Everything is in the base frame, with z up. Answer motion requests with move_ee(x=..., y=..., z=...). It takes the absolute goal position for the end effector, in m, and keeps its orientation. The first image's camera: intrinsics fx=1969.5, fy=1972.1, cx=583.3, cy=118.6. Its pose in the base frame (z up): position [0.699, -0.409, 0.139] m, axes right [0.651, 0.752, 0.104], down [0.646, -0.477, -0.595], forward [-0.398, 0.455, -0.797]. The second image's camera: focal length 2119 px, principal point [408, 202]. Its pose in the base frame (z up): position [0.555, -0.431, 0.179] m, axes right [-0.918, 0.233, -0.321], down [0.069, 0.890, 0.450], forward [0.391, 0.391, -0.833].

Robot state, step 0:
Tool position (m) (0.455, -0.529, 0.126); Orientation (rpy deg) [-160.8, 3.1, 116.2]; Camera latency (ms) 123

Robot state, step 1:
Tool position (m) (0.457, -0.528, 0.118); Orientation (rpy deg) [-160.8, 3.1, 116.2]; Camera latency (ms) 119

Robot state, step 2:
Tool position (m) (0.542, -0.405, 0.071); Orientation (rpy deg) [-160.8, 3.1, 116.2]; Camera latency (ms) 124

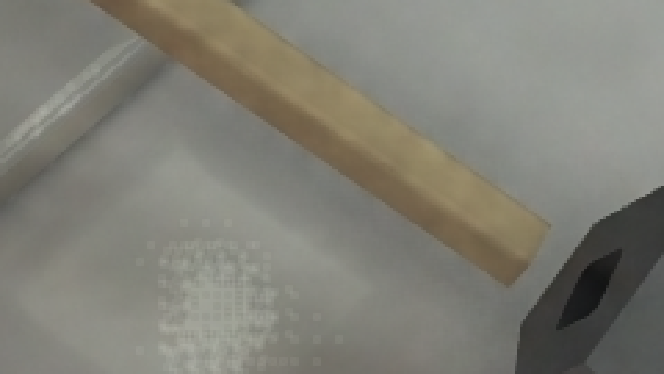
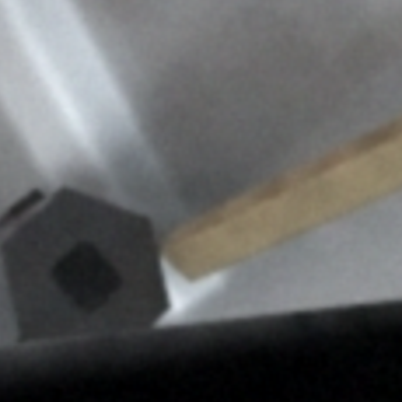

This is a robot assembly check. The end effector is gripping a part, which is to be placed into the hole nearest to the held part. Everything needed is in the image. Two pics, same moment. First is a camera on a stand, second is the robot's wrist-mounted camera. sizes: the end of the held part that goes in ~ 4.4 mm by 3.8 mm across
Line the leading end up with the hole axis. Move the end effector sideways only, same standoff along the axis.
move_ee(x=0.548, y=-0.407, z=0.078)
